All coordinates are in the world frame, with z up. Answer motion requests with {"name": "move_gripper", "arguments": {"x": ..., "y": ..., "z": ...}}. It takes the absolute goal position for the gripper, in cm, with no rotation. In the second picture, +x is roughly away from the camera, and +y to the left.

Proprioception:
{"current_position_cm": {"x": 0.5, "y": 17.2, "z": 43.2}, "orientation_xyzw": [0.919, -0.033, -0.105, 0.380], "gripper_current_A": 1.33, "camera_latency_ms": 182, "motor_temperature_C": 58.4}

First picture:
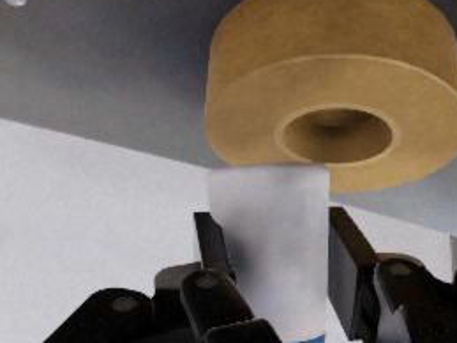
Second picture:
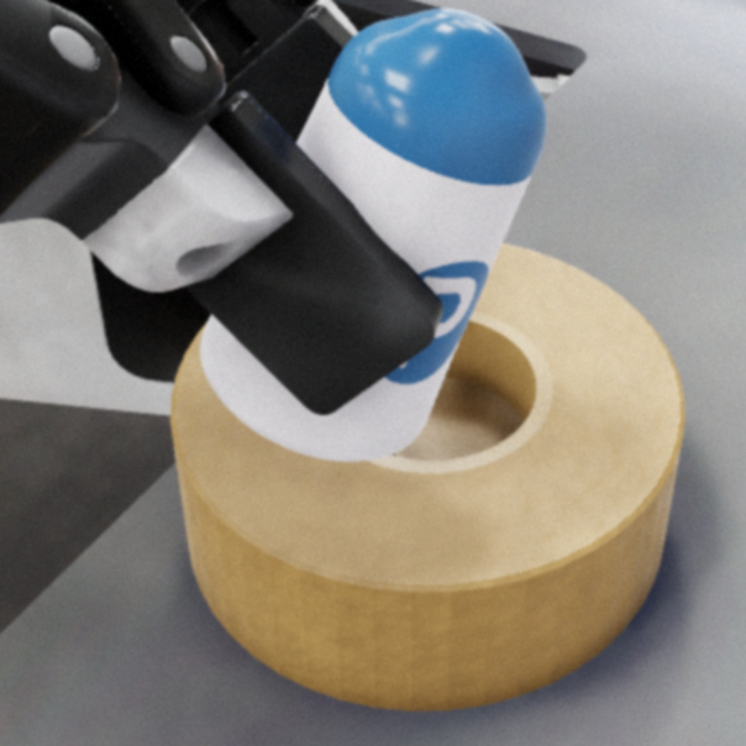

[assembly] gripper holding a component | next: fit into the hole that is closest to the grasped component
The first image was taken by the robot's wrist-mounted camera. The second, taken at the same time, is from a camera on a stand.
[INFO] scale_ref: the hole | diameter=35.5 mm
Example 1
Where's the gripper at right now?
{"x": 0.5, "y": 17.2, "z": 43.2}
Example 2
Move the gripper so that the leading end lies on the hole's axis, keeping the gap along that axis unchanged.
{"name": "move_gripper", "arguments": {"x": 2.7, "y": 15.6, "z": 43.2}}
